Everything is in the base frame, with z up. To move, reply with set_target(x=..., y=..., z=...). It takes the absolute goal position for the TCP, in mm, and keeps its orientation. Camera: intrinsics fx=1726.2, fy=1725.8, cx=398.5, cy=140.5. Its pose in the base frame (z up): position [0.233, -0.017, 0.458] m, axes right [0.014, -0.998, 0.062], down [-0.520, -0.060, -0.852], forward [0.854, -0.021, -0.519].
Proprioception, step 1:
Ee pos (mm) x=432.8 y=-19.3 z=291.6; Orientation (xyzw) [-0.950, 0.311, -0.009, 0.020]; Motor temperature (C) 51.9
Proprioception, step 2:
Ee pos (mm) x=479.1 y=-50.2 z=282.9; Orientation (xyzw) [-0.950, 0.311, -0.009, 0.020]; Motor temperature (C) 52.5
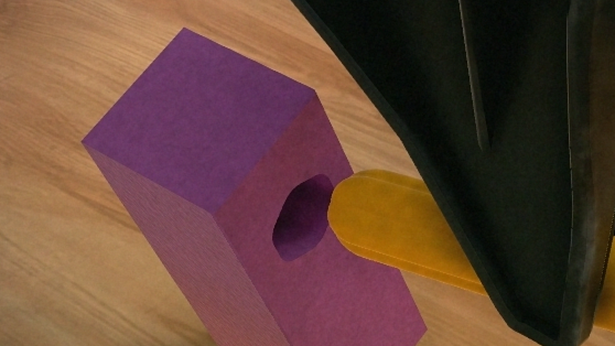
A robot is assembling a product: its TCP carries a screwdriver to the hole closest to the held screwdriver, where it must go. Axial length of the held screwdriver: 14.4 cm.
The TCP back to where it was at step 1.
set_target(x=432.8, y=-19.3, z=291.6)
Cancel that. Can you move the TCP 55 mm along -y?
set_target(x=479.1, y=-105.2, z=282.9)
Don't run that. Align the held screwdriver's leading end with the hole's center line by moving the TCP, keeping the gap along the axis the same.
set_target(x=482.6, y=-53.0, z=271.6)
